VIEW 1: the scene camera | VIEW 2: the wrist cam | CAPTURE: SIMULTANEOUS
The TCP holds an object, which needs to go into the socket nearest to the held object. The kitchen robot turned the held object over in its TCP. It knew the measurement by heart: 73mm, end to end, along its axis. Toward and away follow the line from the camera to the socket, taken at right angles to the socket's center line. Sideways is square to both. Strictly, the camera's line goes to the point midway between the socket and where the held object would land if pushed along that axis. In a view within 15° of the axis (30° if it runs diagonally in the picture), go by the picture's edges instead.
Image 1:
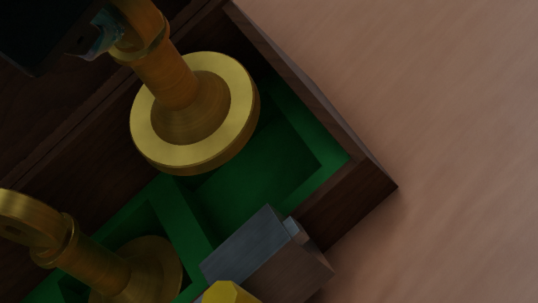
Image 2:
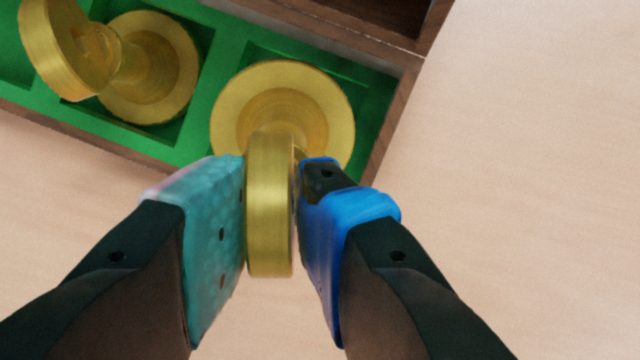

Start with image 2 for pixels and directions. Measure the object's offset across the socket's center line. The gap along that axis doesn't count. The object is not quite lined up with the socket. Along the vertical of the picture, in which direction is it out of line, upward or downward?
Downward
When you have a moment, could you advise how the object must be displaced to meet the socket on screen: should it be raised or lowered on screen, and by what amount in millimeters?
Raised, 1.8 mm
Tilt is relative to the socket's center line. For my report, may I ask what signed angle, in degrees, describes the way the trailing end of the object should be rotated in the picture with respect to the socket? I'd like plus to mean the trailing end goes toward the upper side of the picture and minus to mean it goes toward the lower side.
+14°
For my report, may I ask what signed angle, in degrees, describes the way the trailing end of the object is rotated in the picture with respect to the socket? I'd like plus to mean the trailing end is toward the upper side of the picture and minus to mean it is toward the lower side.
-14°
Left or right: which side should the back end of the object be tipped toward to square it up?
Left
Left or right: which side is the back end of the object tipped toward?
Right
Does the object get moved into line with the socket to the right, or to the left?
left
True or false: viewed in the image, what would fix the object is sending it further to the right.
False
